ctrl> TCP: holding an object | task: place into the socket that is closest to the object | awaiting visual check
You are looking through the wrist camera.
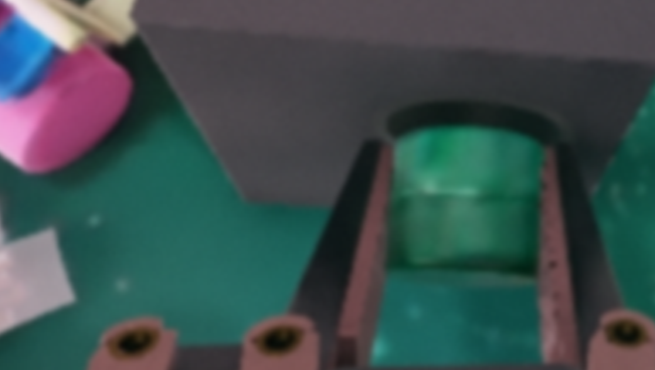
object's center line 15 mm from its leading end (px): (464, 218)
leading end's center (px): (471, 144)
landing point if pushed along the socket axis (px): (473, 132)
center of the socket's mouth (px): (475, 132)
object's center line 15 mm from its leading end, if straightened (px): (464, 217)

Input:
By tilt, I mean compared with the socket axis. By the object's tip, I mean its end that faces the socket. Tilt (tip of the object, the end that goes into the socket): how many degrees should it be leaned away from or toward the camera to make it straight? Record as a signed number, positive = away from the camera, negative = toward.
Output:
4°
